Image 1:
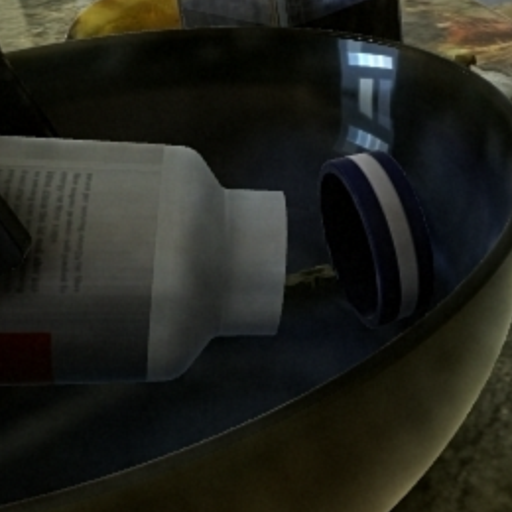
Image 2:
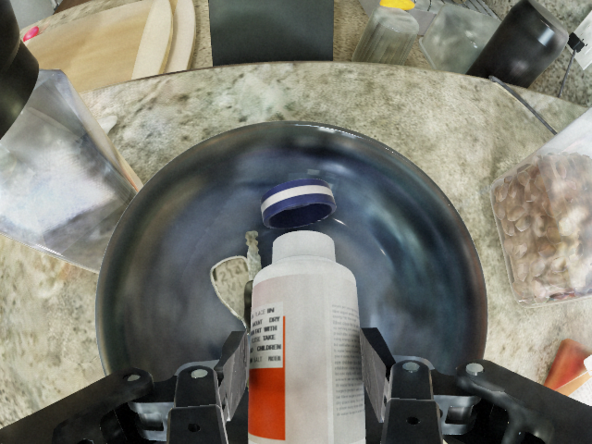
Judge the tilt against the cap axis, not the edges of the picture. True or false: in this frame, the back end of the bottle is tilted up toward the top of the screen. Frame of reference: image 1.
True
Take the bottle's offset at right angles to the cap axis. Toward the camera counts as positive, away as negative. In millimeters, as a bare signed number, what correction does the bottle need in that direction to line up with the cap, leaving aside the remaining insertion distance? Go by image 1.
1.5
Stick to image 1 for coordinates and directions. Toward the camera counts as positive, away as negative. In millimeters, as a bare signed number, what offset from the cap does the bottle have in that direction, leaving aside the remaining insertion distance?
-1.5
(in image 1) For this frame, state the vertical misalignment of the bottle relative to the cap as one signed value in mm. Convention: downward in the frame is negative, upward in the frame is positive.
+1.0 mm
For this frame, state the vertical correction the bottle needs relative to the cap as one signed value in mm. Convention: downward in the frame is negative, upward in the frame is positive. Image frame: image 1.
-1.0 mm
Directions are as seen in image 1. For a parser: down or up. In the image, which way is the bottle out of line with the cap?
up
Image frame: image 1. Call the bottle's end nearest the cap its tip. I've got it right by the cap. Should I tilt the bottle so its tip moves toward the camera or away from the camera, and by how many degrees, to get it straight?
Tip away from the camera, 4°
